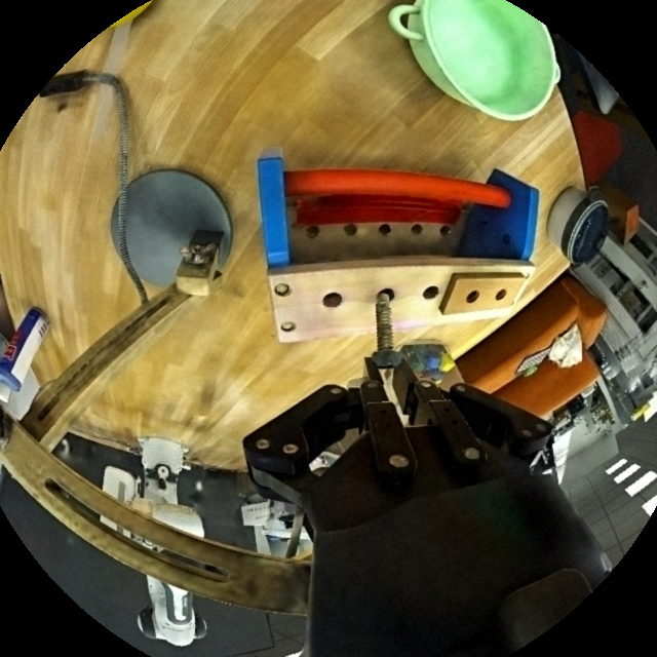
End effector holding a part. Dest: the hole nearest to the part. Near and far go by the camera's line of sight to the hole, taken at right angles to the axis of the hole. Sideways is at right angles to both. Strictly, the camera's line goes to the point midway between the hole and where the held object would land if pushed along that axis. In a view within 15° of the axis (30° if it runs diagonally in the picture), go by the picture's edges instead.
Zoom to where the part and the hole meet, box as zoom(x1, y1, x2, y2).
zoom(330, 230, 440, 340)
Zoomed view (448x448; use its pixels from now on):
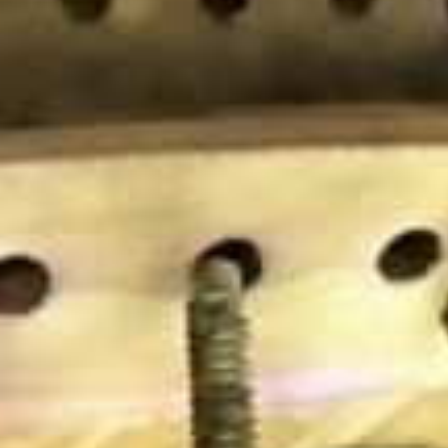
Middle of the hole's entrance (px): (226, 269)
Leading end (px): (215, 267)
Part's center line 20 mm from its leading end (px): (221, 376)
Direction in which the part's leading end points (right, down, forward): [0.02, -0.95, 0.30]
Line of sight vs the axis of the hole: 47°
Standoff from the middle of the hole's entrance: 8 mm
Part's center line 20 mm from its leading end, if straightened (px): (252, 348)
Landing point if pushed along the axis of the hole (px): (202, 238)
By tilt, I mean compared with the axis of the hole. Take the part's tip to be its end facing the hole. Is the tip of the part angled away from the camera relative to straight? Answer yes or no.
no
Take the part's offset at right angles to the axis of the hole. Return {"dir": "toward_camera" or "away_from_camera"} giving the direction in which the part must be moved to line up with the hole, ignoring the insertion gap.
{"dir": "away_from_camera"}
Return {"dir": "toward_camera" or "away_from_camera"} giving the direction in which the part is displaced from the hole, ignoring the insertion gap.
{"dir": "toward_camera"}
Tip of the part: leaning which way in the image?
Right
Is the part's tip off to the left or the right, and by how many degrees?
The right, 20°
